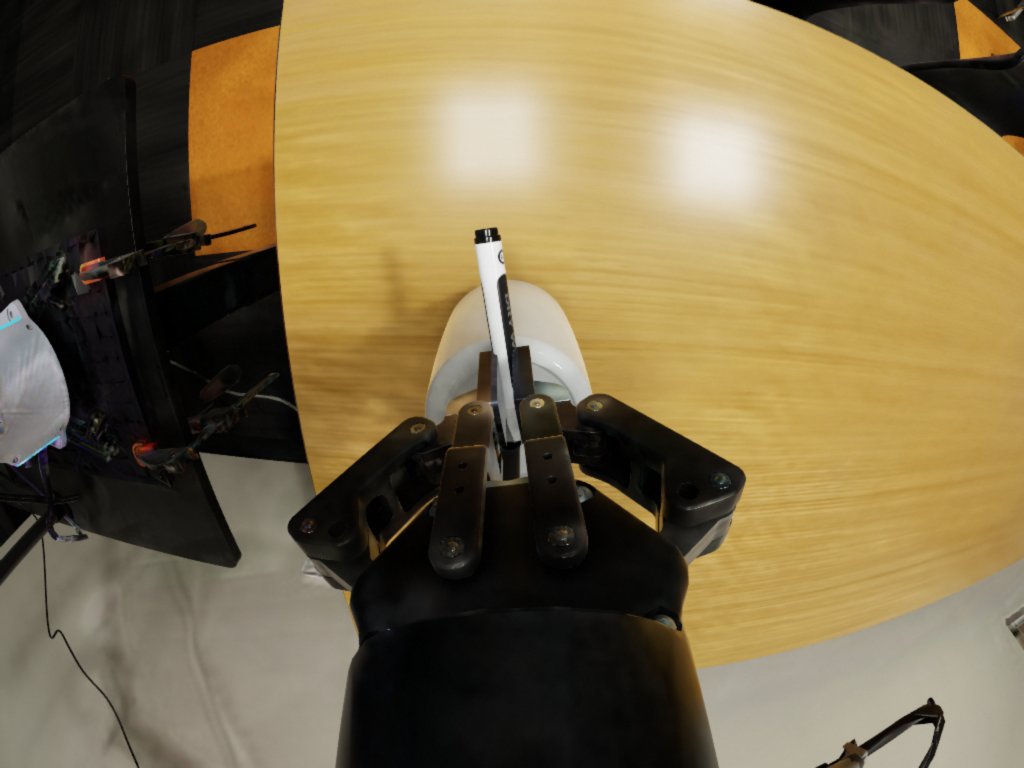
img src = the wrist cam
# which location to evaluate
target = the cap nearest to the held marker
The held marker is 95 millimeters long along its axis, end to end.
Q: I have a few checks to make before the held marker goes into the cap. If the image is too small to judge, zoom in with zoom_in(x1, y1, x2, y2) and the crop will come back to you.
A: zoom_in(450, 370, 580, 500)
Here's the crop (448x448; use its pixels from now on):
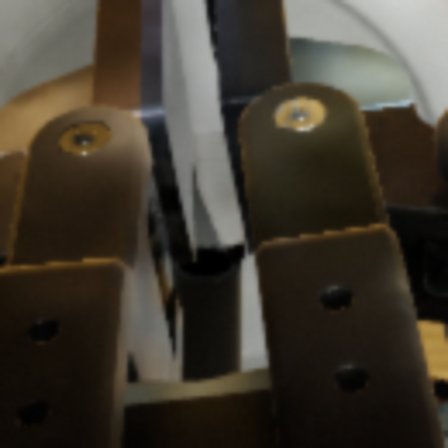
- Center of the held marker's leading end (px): (238,265)
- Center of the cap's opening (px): (205,262)
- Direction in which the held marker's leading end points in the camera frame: [0.14, 0.93, 0.35]
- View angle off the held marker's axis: 62°
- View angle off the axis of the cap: 58°
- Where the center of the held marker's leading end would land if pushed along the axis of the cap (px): (238,291)
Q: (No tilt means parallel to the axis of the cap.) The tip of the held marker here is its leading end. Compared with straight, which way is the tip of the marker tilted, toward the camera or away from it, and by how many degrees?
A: Toward the camera, 3°
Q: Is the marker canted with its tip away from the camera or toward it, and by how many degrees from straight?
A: Tip toward the camera, 3°
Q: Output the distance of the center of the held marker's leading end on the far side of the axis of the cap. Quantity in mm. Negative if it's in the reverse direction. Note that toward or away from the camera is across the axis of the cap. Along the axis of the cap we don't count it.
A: -7.3
